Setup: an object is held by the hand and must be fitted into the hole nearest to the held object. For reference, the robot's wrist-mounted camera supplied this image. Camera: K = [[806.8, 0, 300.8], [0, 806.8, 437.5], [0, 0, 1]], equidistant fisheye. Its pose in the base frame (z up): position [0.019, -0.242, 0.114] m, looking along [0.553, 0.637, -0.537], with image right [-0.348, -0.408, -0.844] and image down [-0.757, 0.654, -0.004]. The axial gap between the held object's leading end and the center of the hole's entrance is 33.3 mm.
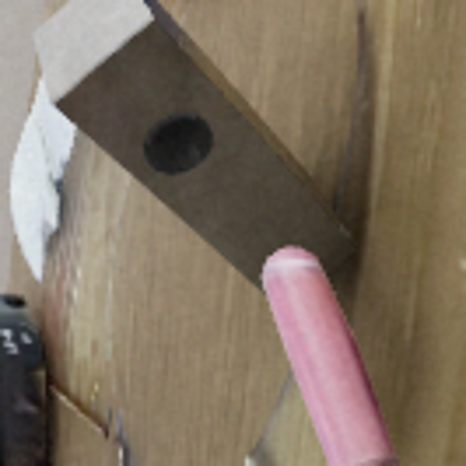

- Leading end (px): (284, 256)
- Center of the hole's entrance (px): (178, 144)
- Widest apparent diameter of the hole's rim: 72 px
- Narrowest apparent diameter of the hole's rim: 58 px
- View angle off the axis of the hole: 34°
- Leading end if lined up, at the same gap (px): (226, 244)
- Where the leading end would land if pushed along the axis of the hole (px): (229, 157)

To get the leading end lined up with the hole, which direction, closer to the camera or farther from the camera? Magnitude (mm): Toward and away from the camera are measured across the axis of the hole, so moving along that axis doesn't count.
Closer, 9 mm

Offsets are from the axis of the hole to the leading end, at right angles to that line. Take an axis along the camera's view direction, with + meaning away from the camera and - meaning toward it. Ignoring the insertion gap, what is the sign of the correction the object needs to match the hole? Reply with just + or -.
-

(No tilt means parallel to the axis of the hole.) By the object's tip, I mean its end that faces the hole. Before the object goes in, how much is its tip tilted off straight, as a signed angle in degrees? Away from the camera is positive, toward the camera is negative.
-8°

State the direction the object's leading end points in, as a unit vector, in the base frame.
[0.99, -0.16, 0.02]

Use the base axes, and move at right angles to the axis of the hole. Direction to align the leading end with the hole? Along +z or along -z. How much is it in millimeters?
+z, 12 mm

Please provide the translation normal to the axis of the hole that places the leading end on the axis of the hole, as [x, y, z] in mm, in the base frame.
[0.0, -0.9, 11.8]

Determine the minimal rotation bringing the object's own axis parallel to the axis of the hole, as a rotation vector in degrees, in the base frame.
[0, 1, 9]

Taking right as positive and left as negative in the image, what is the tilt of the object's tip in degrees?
6°
